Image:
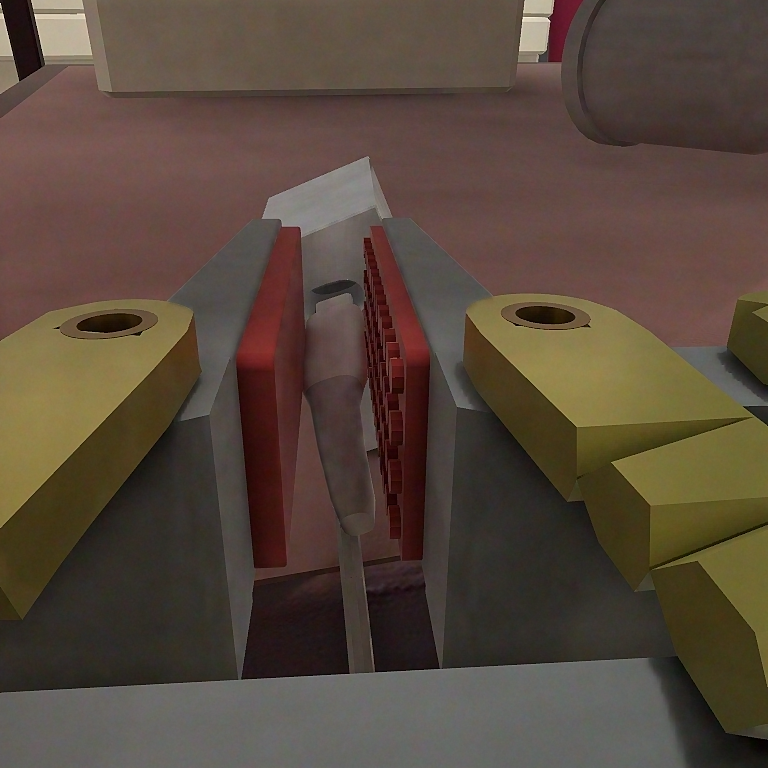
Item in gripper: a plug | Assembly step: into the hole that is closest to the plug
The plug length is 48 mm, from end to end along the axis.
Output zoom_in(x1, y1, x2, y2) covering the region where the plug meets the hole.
zoom_in(150, 150, 470, 470)
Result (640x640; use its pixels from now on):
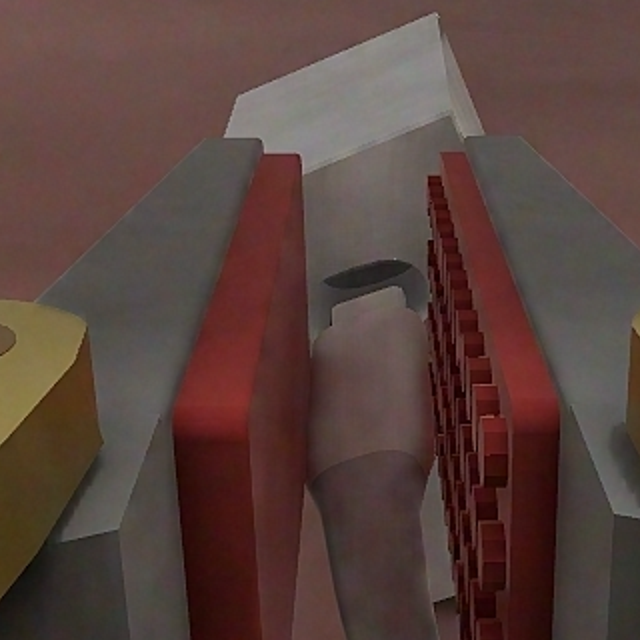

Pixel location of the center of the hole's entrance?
(366,307)

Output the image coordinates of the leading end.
(367,301)

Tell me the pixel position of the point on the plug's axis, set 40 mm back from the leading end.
(384,600)

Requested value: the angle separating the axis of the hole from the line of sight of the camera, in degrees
24°

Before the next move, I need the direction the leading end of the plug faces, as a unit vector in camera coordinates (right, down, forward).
[-0.09, -0.59, 0.80]

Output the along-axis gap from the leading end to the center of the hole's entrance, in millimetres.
11 mm

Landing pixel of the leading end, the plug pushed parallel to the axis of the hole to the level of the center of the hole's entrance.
(368,254)

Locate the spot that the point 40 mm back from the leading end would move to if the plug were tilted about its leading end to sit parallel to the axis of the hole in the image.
(362,557)

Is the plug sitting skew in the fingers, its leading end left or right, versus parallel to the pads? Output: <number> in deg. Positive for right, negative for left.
-1

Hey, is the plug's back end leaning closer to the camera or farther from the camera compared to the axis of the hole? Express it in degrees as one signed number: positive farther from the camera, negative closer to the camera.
+5

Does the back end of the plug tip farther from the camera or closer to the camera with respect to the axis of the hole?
farther

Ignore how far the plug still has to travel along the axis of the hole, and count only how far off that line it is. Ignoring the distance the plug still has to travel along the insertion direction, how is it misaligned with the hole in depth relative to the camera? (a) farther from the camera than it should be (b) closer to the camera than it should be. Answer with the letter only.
b

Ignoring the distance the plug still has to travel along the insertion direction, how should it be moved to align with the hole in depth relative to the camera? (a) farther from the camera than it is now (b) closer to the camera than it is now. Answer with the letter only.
a

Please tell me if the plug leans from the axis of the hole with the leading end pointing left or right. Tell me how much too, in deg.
left, 2°

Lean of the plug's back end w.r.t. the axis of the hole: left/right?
right
